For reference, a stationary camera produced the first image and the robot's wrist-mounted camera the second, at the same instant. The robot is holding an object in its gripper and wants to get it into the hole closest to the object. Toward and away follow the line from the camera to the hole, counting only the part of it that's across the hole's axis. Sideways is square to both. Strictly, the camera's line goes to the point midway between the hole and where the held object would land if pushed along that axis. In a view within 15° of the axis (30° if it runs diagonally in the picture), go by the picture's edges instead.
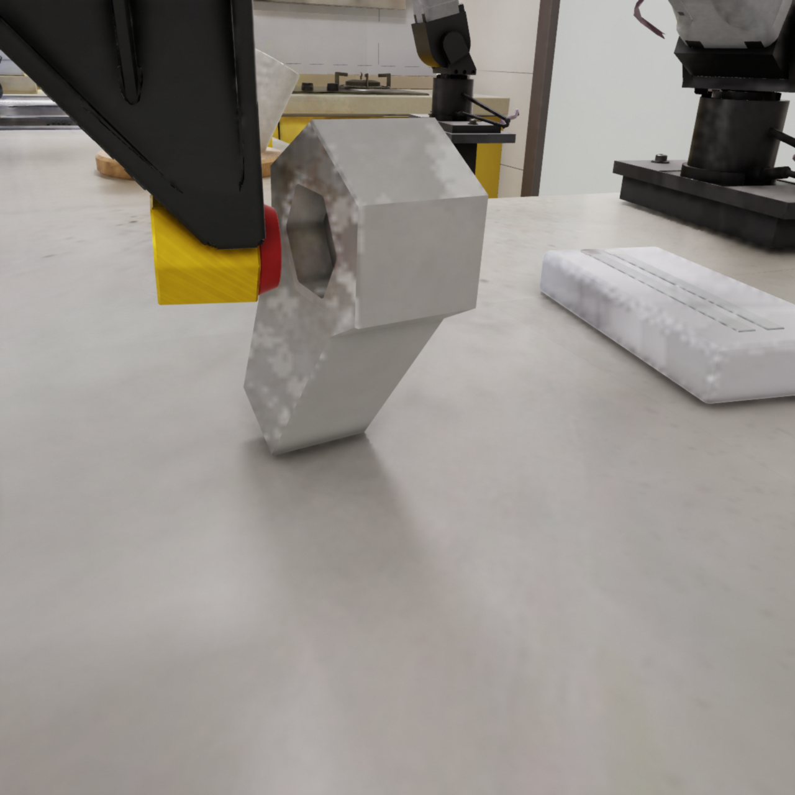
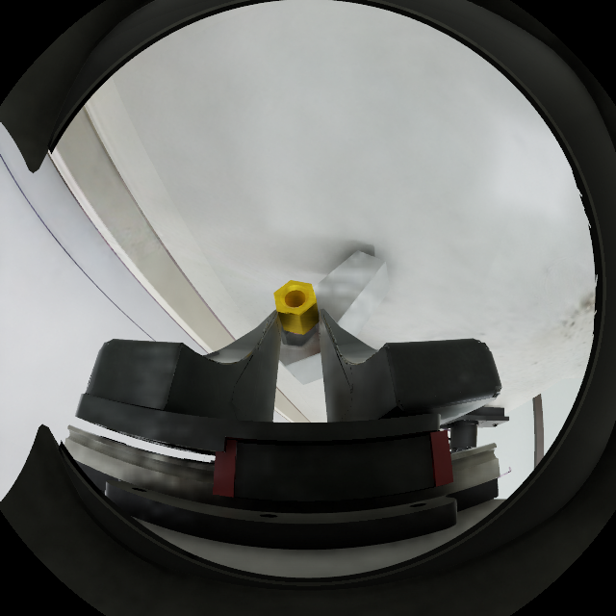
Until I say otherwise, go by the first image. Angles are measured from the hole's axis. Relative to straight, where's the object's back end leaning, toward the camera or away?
It's leaning away from the camera.
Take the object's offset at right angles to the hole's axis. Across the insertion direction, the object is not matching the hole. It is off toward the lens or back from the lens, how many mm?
Back from the lens, 4 mm.
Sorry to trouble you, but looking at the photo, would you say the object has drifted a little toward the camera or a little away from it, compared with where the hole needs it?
away
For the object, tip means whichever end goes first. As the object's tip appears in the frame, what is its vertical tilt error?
Tip tilted down
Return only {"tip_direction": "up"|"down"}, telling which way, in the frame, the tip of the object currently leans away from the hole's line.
{"tip_direction": "down"}
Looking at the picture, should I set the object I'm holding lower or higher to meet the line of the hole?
higher
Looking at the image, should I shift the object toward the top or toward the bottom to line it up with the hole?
Shift it toward the top of the image.
